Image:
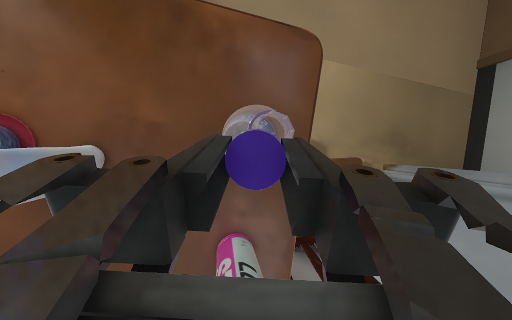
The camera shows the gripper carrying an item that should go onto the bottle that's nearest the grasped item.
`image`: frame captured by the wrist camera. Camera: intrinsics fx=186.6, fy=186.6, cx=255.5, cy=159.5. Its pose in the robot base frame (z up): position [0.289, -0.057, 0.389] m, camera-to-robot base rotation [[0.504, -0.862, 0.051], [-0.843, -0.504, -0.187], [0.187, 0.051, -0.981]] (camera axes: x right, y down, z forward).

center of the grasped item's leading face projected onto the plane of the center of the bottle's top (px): (252,156)
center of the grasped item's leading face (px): (255,157)

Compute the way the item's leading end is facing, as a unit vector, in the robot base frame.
[0.22, -0.11, -0.97]
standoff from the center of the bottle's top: 10.3 mm

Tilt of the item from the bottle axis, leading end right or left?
right

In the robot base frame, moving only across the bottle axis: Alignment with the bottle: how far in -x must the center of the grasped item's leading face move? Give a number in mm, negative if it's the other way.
-20.8
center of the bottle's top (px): (274,132)

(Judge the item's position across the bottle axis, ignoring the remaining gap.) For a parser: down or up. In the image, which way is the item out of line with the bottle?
down
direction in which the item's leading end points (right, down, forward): [0.02, -0.18, 0.98]

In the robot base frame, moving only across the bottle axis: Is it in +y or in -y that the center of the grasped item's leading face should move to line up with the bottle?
-y

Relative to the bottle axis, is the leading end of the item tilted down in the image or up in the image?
up

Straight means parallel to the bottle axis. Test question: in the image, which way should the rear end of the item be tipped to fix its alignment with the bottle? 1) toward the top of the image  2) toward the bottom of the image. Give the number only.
1

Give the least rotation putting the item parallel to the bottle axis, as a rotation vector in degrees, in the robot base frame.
[6, 13, 0]
